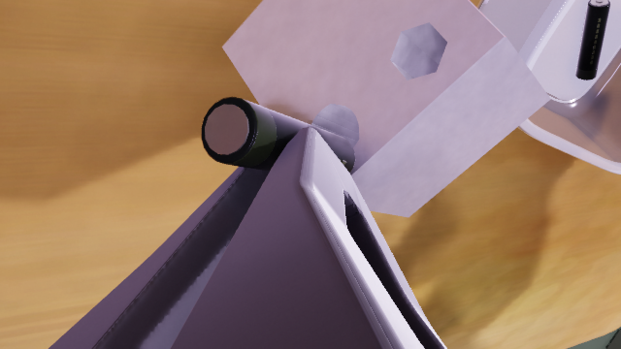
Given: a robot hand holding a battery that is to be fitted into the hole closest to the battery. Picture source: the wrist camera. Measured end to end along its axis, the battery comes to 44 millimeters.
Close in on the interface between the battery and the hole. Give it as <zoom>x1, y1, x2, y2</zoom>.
<zoom>170, 40, 400, 270</zoom>
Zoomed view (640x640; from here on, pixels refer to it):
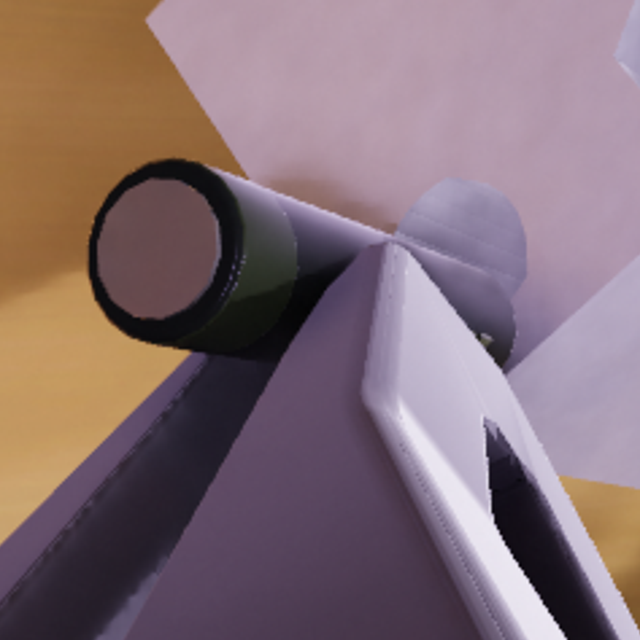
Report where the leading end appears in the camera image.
(463, 331)
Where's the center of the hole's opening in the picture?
(456, 256)
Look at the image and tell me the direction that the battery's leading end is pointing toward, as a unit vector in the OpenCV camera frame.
[0.42, 0.08, 0.90]
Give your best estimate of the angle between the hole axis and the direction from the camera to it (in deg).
32
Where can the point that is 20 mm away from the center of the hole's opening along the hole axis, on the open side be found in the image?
(315, 201)
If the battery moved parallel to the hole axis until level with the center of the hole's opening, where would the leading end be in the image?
(473, 334)
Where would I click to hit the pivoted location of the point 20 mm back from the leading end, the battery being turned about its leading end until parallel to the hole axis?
(319, 287)
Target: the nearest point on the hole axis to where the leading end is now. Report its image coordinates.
(446, 252)
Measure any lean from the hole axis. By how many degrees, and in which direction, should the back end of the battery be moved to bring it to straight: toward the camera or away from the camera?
8°, away from the camera
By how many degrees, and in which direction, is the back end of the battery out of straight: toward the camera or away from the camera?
8°, toward the camera
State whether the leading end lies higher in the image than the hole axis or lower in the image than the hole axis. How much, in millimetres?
5.6 mm lower
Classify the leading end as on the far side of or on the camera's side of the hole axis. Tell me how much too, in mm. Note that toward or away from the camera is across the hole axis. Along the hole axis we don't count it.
4.0 mm to the camera's side
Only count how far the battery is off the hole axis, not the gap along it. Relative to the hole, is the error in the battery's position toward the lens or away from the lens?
Toward the lens
